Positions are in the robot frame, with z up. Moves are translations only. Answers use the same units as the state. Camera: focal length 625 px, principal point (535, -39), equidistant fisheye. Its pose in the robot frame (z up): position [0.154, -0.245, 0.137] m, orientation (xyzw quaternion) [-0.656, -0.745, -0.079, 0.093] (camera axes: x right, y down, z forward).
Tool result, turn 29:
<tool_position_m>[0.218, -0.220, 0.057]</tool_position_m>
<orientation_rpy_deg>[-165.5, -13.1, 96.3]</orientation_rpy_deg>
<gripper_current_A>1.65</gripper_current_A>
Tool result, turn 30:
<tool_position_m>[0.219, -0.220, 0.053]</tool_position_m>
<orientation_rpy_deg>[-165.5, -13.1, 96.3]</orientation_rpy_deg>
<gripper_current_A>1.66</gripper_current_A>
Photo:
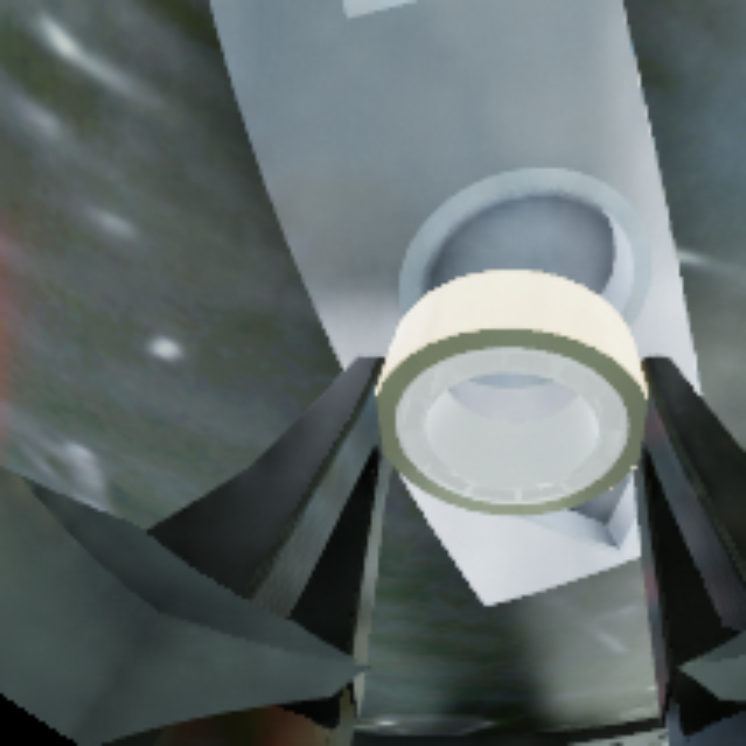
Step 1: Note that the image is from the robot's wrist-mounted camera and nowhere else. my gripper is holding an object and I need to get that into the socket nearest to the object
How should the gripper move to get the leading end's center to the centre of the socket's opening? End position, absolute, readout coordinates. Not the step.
[0.212, -0.213, 0.034]
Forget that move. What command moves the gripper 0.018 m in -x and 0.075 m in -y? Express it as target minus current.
[-0.018, -0.075, 0.000]
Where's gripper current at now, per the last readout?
1.66 A
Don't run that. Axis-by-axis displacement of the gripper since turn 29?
[0.001, 0.000, -0.004]
